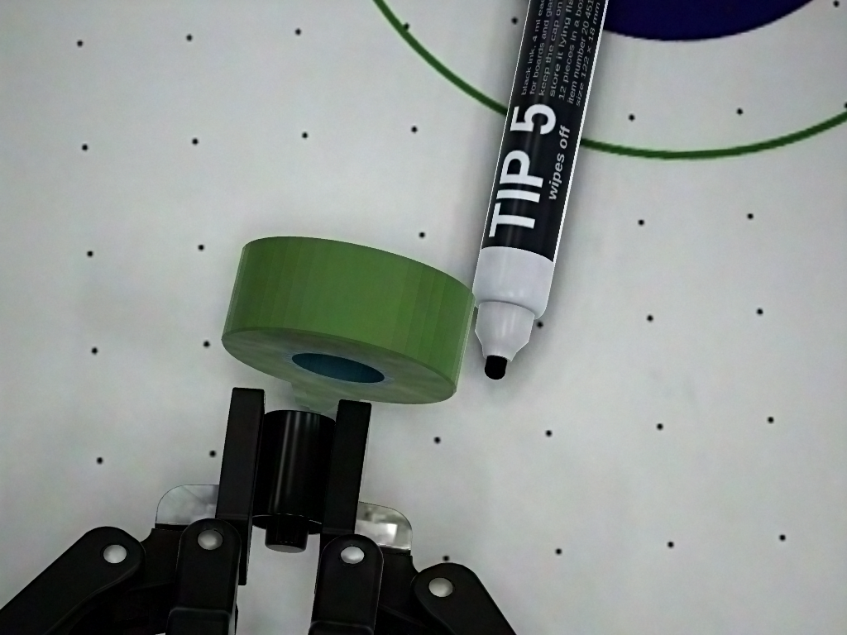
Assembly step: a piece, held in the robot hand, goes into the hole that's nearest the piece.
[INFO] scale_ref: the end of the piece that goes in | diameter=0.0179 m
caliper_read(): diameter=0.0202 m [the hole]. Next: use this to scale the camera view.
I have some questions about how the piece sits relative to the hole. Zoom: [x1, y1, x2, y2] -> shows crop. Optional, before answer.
[120, 230, 500, 610]
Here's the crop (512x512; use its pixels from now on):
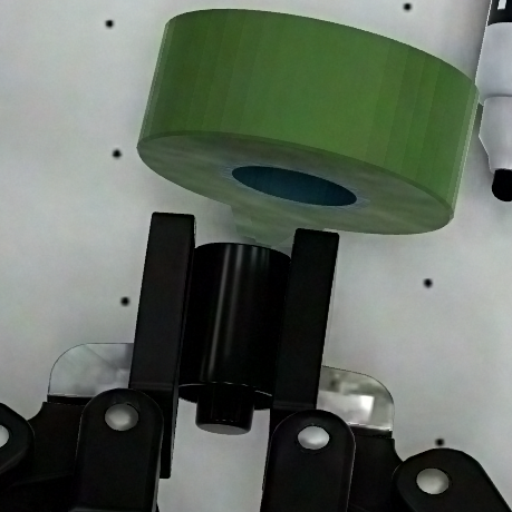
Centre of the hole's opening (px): [294, 186]
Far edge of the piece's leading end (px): [241, 267]
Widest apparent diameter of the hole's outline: 128 px
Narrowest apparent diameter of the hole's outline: 29 px
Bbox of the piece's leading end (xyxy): [192, 241, 294, 268]
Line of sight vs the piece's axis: 76°
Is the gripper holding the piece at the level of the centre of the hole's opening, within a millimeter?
No
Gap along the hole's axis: 13 mm
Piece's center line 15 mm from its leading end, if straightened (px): [223, 346]
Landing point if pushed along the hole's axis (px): [261, 176]
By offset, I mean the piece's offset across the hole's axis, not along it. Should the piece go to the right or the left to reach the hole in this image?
The right
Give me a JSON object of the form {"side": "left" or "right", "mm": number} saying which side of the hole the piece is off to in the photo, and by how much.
{"side": "left", "mm": 5}
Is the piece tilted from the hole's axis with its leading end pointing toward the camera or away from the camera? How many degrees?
2° away
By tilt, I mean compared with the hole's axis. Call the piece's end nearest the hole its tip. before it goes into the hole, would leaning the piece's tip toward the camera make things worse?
no
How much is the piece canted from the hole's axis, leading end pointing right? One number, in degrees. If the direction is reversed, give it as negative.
-6
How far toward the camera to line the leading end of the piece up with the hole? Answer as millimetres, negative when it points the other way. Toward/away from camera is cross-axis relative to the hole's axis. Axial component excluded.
-1
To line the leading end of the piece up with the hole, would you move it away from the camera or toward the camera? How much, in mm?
1 mm away
